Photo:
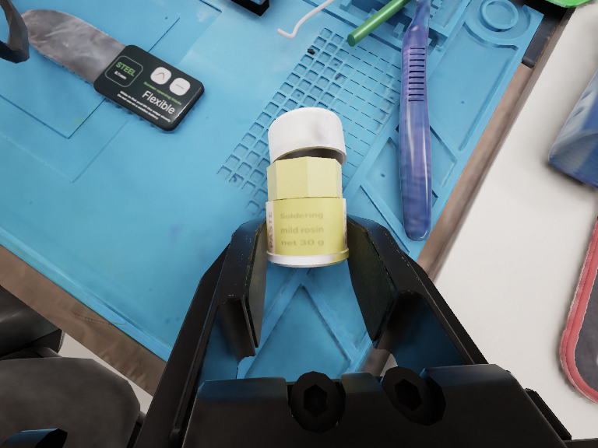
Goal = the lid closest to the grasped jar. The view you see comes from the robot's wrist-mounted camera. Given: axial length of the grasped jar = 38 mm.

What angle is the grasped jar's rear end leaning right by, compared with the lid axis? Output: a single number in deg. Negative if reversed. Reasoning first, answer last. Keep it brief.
Leading end at [304, 166]
30 mm back along its center line: [306, 238]
If it were straight, that would be at [312, 238]
The difference has a component of 6.1 px left
At about 2.47 px/mm, that's 6.1 / 2.47 = 2.5 mm
Its rear end leans asin(2.5 / 30) = 5° that way, so its leading end points right
Final answer: -5
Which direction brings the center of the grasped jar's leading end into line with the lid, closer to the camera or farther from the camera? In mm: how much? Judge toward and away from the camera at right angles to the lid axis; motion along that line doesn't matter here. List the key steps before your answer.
Leading end at [304, 166], lid at [308, 165]
Gap along the axis ≈ 4.4 mm
Pushed straight in, it lands at [303, 156]
Its miss has a component of 9.8 px closer to the camera
Scale that way ≈ 0.98 px/mm
Offset = 9.8 / 0.98 = 10.0 mm
Final answer: 10.0 mm farther
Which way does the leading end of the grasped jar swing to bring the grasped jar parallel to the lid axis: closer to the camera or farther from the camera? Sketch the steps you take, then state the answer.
If it were straight, the grasped jar would be seen about 67° from end-on
It's seen about 78° from end-on
Its rear end leans 78 - 67 = 11° farther from the camera, so its leading end points closer to the camera
Final answer: farther
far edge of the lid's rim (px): [309, 177]
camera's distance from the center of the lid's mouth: 10.4 cm
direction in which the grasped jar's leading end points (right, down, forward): [-0.04, -1.00, -0.04]
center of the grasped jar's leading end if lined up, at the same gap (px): [309, 174]
